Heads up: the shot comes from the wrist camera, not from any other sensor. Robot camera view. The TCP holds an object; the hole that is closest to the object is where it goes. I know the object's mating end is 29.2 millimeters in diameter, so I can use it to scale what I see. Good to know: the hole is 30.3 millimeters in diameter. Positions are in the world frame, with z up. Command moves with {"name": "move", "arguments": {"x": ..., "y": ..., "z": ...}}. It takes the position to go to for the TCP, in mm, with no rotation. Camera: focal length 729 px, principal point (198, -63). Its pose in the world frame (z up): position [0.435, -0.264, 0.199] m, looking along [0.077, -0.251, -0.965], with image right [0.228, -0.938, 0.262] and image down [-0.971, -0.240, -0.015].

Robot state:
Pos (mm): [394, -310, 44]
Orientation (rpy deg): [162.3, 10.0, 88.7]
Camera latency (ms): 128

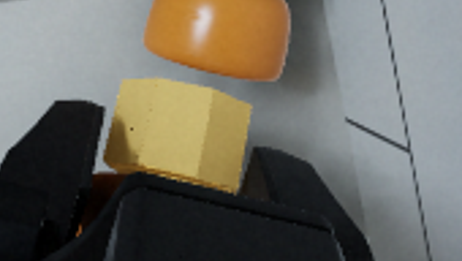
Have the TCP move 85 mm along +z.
{"name": "move", "arguments": {"x": 394, "y": -310, "z": 129}}
